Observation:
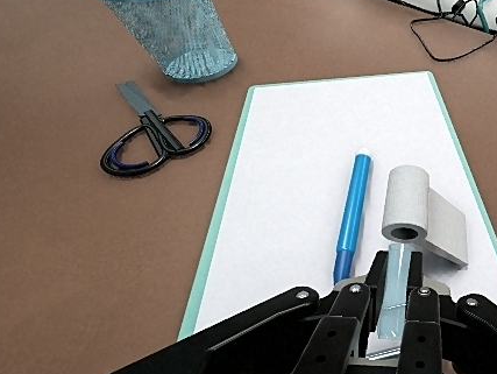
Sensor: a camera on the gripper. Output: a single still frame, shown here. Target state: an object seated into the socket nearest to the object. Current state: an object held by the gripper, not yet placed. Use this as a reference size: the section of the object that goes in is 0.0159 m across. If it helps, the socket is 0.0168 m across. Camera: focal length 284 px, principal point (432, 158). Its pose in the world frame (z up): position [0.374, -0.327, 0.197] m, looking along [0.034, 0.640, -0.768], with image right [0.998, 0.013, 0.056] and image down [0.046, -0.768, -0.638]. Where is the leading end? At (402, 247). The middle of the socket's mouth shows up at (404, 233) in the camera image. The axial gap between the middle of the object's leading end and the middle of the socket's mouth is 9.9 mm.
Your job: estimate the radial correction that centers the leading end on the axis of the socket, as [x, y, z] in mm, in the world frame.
[0.5, 0.0, -3.3]

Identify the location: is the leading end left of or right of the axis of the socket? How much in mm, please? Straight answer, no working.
left, 0.7 mm

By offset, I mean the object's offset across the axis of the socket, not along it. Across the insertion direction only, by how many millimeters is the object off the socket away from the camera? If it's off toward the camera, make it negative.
-3.3 mm

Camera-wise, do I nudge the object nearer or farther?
farther

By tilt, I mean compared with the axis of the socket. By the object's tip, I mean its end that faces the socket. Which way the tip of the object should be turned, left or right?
It should be turned to the left.

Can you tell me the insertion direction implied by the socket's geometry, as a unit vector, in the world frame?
[0.00, 1.00, 0.00]

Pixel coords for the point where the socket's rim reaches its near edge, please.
(405, 227)

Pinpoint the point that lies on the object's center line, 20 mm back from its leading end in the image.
(397, 284)

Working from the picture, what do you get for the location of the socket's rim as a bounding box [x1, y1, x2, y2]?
[390, 227, 418, 239]

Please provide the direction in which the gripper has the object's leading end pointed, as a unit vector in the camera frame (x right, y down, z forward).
[0.06, -0.84, 0.54]

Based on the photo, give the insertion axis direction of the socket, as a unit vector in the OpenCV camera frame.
[0.01, -0.77, 0.64]

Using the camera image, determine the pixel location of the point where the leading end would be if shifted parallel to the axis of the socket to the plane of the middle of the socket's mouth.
(403, 231)

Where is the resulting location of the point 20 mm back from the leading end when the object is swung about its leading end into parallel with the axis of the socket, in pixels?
(399, 283)

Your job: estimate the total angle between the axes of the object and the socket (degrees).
8 deg
